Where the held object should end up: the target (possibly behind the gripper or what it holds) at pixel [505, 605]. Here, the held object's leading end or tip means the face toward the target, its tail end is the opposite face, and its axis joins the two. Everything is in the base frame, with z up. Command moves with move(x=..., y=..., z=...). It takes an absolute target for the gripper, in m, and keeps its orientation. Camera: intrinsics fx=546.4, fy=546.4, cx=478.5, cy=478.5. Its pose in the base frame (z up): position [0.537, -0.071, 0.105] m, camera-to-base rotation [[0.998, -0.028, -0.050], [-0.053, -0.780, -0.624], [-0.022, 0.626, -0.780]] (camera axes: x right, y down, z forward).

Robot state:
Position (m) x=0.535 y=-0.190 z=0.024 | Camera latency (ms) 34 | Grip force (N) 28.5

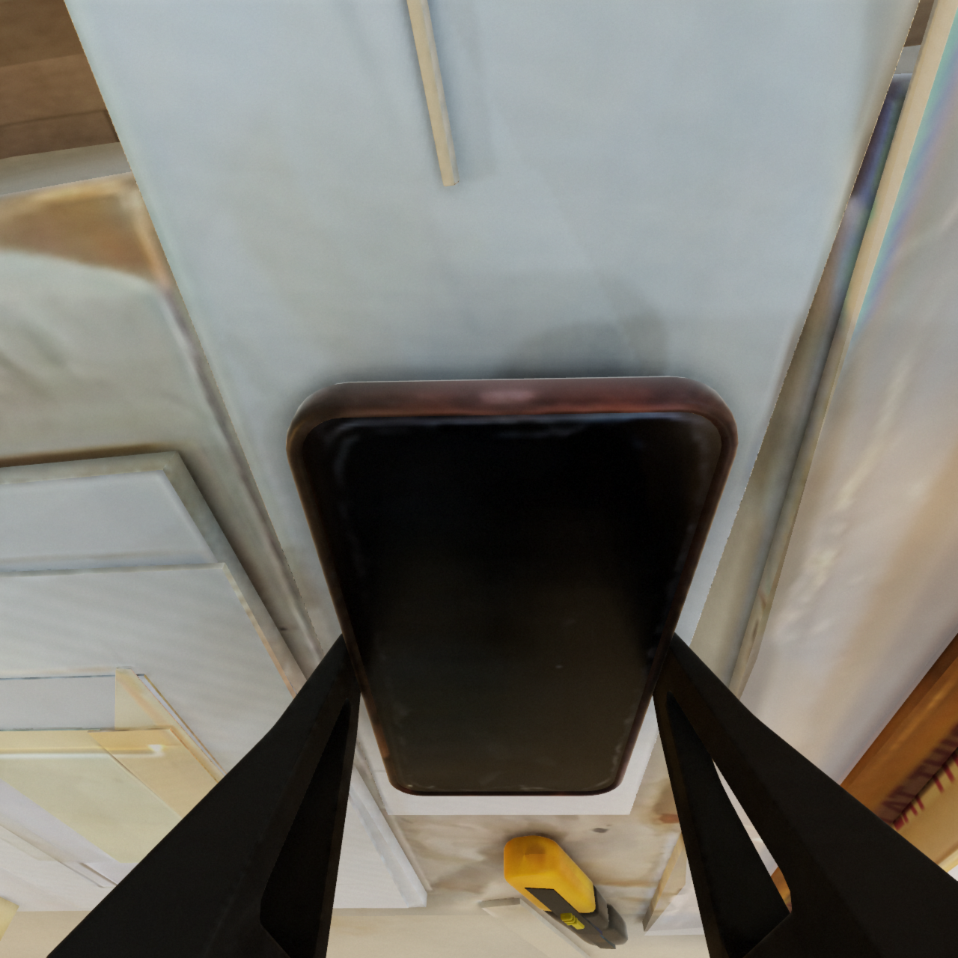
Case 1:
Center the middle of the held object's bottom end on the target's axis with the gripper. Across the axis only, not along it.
move(x=0.535, y=-0.189, z=0.024)
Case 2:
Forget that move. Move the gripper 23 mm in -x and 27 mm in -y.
move(x=0.512, y=-0.217, z=0.024)
